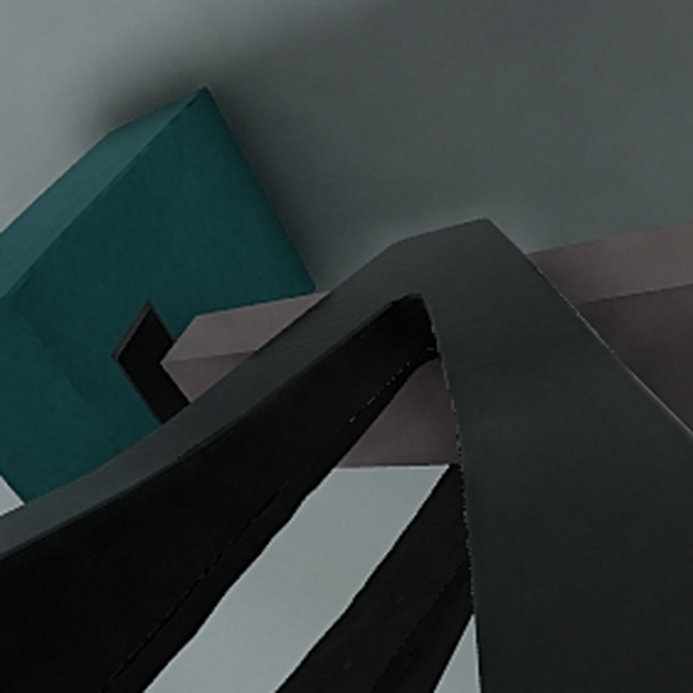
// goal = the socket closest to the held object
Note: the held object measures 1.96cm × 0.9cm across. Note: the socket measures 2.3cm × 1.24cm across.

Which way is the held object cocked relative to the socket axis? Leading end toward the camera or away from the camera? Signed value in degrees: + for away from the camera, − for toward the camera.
13
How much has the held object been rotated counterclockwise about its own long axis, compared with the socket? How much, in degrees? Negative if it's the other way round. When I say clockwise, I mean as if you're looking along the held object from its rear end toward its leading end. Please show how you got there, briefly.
Across its leading end, its midline runs from (178, 338) to (257, 444)
Matched to the socket, that would run from (179, 336) to (256, 446)
So it's rolled about 2° counterclockwise
Answer: 2
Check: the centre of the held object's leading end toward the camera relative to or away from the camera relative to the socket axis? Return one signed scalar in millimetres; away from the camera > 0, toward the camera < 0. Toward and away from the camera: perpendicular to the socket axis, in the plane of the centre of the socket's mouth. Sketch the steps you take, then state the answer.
Leading end at (219, 394), socket at (175, 392)
Gap along the axis ≈ 12.1 mm
Pushed straight in, it lands at (148, 410)
Its miss has a component of 30.6 px toward the camera
Scale that way ≈ 4.19 px/mm
Offset = 30.6 / 4.19 = 7.3 mm
Answer: -7.3
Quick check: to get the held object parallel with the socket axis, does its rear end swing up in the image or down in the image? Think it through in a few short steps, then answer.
Leading end at (219, 394)
50 mm back along its center line: (593, 354)
If it were straight, that would be at (602, 294)
The difference has a component of 50.5 px down in the image
At about 9.79 px/mm, that's 50.5 / 9.79 = 5.2 mm
Its rear end leans asin(5.2 / 50) = 6° that way, so its leading end points up in the image
Answer: Up
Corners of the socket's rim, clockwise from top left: (151, 307), (226, 421), (201, 476), (116, 358)
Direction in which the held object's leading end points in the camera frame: [-0.78, 0.17, 0.61]
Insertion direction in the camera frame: [-0.87, 0.27, 0.41]
